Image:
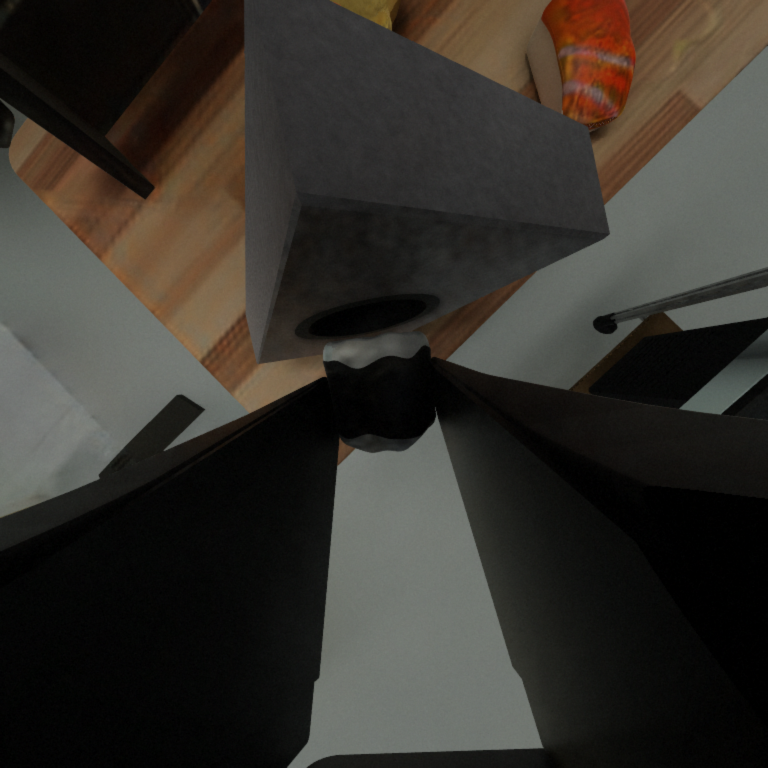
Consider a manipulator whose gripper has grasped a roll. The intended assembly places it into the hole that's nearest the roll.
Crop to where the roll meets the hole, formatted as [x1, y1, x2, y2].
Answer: [280, 270, 480, 470]
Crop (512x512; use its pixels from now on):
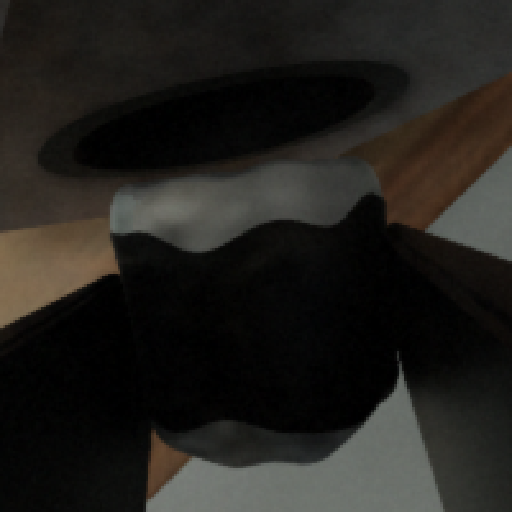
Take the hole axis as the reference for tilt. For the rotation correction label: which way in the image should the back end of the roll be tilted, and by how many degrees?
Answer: Right, 4°
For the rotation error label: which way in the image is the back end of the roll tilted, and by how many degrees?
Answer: Left, 4°
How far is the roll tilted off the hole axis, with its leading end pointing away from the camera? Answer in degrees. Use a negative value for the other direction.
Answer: -5
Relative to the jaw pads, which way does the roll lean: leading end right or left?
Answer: Right
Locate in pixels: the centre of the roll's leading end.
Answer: (238, 169)
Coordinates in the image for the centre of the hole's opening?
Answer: (225, 130)
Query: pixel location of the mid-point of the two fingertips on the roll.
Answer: (249, 275)
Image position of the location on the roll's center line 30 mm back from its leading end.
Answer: (272, 403)
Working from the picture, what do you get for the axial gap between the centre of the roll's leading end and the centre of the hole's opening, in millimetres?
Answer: 5.3 mm
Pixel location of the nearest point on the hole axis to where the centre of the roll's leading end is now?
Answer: (234, 171)
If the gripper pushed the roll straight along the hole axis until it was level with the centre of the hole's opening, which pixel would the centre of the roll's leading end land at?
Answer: (229, 127)
